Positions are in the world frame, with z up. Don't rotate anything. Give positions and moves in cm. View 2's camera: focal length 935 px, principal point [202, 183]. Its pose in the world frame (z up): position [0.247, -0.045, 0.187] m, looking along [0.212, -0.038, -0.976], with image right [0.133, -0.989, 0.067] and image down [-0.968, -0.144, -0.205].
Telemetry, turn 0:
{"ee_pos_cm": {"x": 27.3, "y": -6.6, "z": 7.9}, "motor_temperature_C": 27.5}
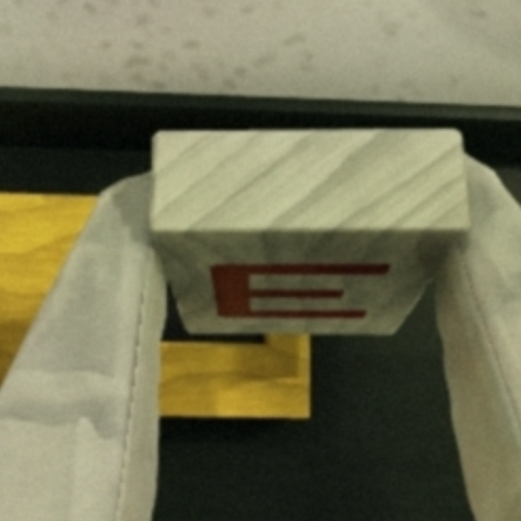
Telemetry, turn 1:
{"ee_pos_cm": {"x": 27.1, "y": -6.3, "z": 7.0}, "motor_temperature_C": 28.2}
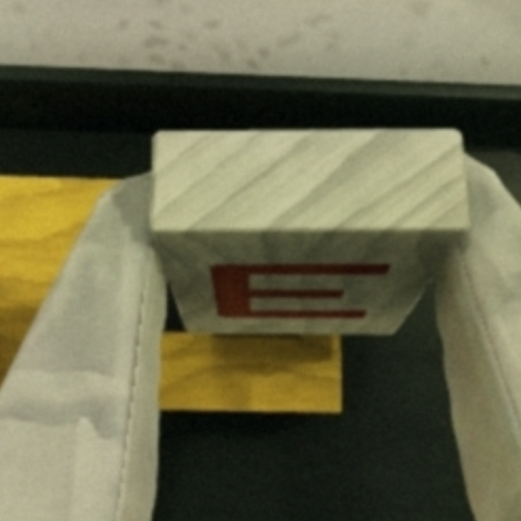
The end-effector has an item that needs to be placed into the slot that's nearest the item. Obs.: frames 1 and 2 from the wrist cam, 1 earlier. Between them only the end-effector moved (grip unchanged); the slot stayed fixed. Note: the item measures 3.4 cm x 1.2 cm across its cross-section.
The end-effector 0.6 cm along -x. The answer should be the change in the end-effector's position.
{"x": -0.6, "y": 0.0, "z": 0.0}
